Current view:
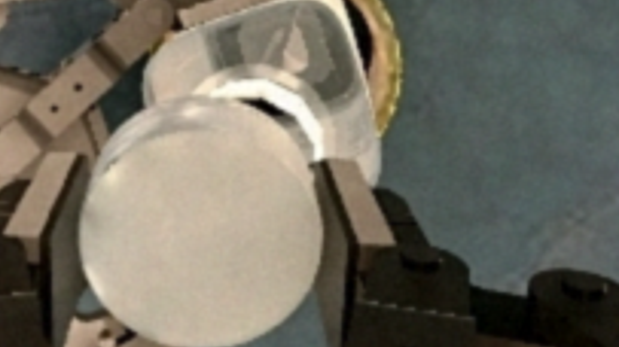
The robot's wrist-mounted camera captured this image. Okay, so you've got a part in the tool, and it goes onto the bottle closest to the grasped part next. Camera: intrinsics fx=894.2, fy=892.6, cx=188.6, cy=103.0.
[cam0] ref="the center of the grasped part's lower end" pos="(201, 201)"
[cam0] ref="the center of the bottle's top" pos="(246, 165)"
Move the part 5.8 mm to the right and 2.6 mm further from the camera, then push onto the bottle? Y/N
No. Swing the part's back end 8° to the left and 2° nearer to the camera, pivoting on its leading end. Then make that move, and push it straight on.
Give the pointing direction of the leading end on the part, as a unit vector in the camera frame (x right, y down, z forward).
[0.03, -0.28, 0.96]
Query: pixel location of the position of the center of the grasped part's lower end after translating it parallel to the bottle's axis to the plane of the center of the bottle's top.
(226, 146)
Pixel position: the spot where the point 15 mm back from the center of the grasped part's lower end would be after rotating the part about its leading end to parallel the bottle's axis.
(188, 229)
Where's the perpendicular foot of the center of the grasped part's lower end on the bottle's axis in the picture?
(226, 226)
